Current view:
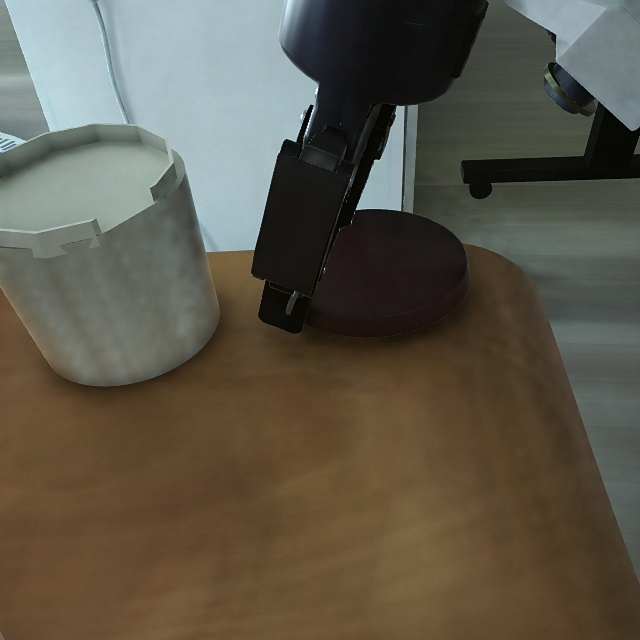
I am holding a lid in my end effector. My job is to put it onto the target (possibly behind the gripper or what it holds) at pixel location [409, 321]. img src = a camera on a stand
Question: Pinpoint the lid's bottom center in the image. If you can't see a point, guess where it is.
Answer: (371, 278)
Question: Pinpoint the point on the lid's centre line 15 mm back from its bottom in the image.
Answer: (370, 255)
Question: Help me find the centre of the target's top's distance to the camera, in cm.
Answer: 32.5 cm
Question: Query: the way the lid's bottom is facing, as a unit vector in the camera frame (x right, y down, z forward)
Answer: [0.09, 0.75, 0.65]
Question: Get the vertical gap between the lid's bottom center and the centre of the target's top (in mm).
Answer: 3.8 mm
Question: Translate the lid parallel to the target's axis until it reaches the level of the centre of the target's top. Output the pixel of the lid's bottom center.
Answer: (371, 284)
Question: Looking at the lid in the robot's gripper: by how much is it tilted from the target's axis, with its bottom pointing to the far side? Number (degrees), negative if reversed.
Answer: 0
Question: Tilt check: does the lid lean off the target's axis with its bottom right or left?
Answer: right
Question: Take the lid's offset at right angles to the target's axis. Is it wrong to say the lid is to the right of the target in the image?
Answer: Yes
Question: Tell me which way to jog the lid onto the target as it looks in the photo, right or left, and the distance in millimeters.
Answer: Right, 19.8 millimeters
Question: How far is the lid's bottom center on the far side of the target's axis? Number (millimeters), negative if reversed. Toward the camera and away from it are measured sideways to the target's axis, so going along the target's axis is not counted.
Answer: +29.2
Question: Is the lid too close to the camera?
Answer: No.
